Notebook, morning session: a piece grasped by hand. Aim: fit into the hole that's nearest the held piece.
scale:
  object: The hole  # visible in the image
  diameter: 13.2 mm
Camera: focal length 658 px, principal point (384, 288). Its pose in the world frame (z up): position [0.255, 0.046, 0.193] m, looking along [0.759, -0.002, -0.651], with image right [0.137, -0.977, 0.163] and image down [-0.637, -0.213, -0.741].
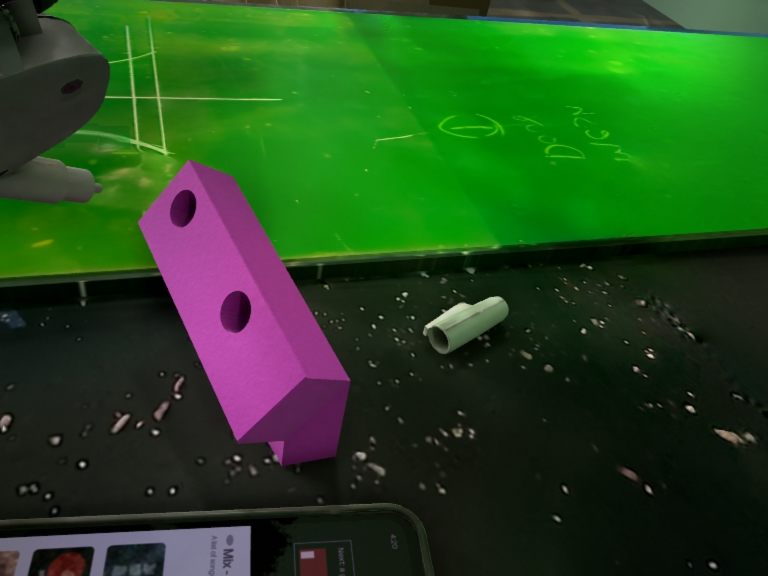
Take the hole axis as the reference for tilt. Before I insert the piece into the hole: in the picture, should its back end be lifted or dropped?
Lifted
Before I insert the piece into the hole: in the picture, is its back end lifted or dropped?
Dropped
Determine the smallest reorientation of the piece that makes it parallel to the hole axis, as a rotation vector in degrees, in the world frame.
[-1, 7, -8]
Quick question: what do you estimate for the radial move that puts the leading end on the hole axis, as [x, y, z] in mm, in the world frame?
[2.4, 2.2, 0.4]
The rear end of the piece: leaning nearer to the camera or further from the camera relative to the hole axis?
nearer
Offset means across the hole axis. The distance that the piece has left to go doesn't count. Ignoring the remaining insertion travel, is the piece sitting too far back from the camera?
No.
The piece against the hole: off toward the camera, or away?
toward the camera
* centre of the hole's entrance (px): (183, 208)
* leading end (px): (101, 188)
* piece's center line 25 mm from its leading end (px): (20, 177)
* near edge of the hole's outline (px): (195, 212)
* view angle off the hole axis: 52.4 deg
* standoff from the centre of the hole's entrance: 32.0 mm
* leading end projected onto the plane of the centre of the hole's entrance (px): (186, 214)
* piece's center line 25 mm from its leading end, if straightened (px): (17, 163)
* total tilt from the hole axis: 10.4 deg
